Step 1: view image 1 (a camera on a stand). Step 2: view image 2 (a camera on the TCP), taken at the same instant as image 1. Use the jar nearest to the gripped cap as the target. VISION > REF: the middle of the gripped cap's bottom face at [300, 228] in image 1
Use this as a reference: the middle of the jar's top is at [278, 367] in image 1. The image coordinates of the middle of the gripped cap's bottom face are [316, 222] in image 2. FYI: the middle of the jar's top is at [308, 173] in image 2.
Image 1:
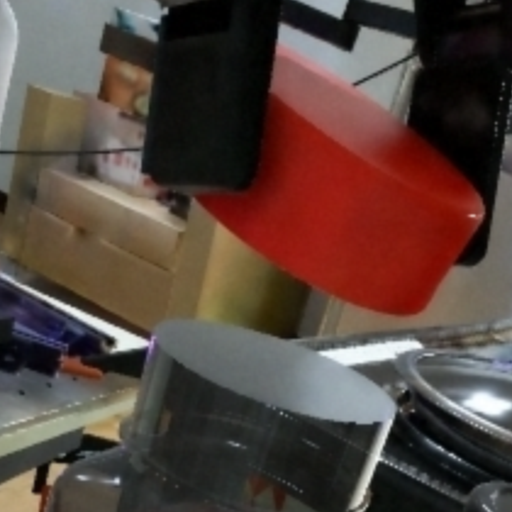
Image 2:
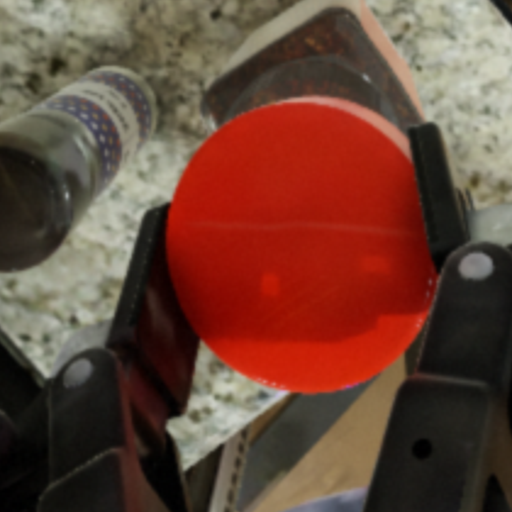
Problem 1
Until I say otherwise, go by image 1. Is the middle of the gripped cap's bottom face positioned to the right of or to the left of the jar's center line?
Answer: Left

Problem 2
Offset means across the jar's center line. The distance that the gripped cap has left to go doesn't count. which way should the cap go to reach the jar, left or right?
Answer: right

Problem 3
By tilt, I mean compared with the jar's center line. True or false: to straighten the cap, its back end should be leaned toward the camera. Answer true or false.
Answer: false

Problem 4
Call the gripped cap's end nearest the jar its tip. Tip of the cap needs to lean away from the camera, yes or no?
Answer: No

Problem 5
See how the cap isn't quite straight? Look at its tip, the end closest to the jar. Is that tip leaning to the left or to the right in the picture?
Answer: Left

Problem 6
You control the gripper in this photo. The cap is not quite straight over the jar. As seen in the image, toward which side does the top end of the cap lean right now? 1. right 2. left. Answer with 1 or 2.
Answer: 1
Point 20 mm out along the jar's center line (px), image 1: [308, 269]
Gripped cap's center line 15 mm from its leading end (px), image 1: [341, 157]
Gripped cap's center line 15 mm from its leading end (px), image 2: [302, 237]
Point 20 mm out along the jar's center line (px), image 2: [302, 205]
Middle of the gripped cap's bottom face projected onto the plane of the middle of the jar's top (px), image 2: [322, 178]
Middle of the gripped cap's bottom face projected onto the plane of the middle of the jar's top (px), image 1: [259, 361]

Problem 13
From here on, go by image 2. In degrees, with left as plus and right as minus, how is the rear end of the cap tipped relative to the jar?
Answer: +10°

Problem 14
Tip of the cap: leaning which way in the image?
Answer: Right
